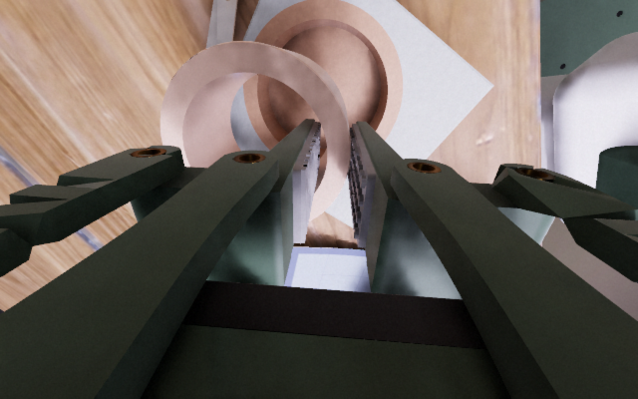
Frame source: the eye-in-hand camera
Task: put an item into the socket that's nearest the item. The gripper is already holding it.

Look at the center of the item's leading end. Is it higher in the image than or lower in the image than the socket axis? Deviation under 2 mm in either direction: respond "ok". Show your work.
Leading end at (280, 127), socket at (321, 98)
Gap along the axis ≈ 19.6 mm
Pushed straight in, it lands at (286, 120)
Its miss has a component of 22.6 px toward the bottom of the picture
Scale that way ≈ 1.64 px/mm
Offset = 22.6 / 1.64 = 13.8 mm
So: lower
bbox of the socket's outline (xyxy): [257, 18, 387, 160]
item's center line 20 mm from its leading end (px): (272, 135)
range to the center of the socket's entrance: 16.7 cm
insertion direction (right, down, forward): [0.07, -0.48, 0.88]
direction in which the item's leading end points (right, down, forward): [0.08, -0.48, 0.88]
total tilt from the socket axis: 0°
